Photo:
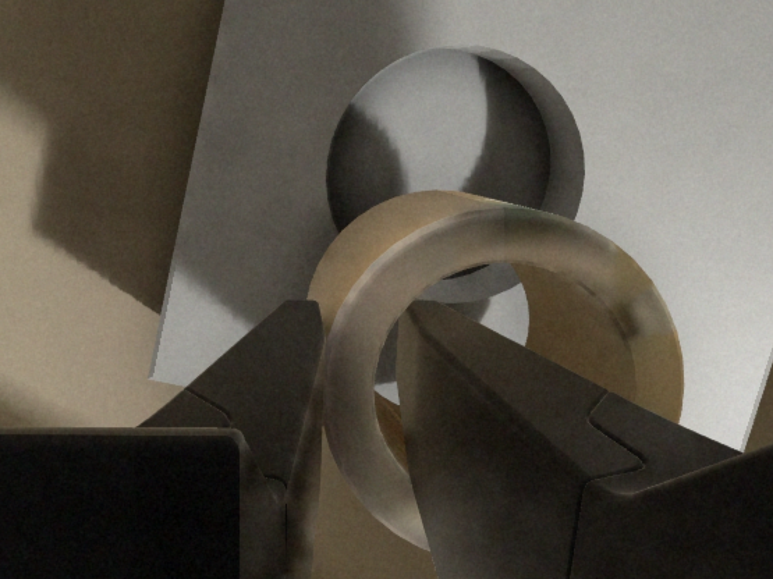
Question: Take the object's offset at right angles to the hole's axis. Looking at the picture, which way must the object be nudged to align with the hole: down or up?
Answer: Up
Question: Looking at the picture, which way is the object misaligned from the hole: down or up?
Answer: Down
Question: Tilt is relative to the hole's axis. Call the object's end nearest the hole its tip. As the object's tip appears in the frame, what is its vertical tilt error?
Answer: Tip tilted down
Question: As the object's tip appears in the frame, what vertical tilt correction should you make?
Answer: Tip tilted up
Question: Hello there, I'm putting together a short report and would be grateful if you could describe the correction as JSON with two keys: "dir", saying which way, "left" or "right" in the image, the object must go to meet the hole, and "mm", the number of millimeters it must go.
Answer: {"dir": "right", "mm": 4.6}
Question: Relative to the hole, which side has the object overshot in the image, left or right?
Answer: Left
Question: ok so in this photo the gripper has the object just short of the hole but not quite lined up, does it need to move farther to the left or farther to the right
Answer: farther to the right
